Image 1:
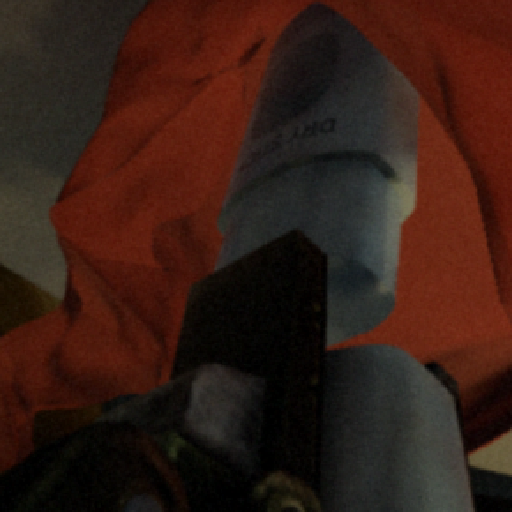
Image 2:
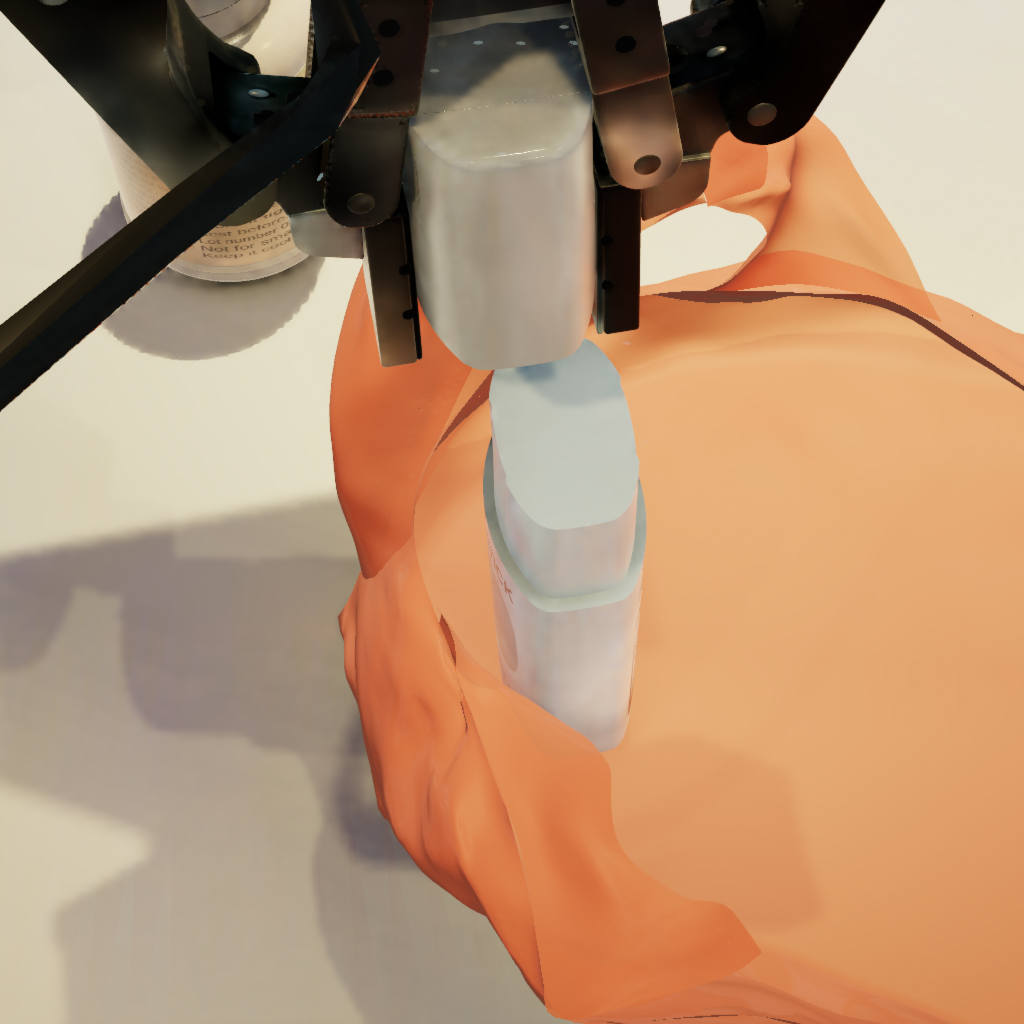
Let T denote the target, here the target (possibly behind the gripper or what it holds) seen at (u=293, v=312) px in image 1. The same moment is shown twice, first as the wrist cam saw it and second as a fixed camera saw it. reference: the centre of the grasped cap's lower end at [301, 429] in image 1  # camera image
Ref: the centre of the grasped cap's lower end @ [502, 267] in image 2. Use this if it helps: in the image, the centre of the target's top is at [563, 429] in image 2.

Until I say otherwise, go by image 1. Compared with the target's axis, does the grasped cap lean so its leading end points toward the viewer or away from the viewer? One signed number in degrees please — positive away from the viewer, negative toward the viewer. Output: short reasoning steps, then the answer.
Leading end at [301, 429]
10 mm back along its center line: [300, 492]
If it were straight, that would be at [290, 494]
The difference has a component of 3.1 px toward the viewer
At about 3.16 px/mm, that's 3.1 / 3.16 = 1.0 mm
Its rear end leans asin(1.0 / 10) = 6° that way, so its leading end points away from the viewer
So: 6
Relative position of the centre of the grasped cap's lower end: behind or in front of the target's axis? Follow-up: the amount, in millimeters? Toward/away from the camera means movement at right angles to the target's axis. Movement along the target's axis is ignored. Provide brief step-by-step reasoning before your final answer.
Image 1: leading end at [301, 429], target at [293, 312]
Image 2: leading end at [502, 267], target at [563, 429]
Let g be the gap along the axis, d the offset away from image 1's camera, and s the offset to the right in image 1
s ≈ 4.6 mm
In image 1 it looks 16.8 mm out along the axis: 0.8 g + 0.6 d - 0.01 s = 16.8
In image 2 it looks 27.1 mm out along the axis: 0.51 g - 0.48 d + 0.71 s = 27.1
Solving: g = 32.4 mm, d = -15.2 mm
So: in front, 15.2 mm
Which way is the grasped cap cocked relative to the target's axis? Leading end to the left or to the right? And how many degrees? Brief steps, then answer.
Leading end at [301, 429]
10 mm back along its center line: [300, 492]
If it were straight, that would be at [290, 494]
The difference has a component of 9.2 px to the right
At about 7.2 px/mm, that's 9.2 / 7.2 = 1.3 mm
Its rear end leans asin(1.3 / 10) = 7° that way, so its leading end points to the left
So: left, 7°
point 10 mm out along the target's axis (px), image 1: [285, 355]
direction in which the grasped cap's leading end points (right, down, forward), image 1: [-0.02, -0.64, 0.76]
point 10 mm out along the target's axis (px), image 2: [562, 399]
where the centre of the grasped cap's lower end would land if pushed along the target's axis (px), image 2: [508, 372]
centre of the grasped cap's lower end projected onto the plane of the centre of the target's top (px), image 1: [326, 266]
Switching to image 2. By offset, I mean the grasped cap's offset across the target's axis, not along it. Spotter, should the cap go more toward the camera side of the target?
Yes
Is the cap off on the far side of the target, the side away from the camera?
Yes
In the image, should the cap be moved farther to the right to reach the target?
Yes
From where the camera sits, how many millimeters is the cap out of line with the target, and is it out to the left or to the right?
9.5 mm, to the left
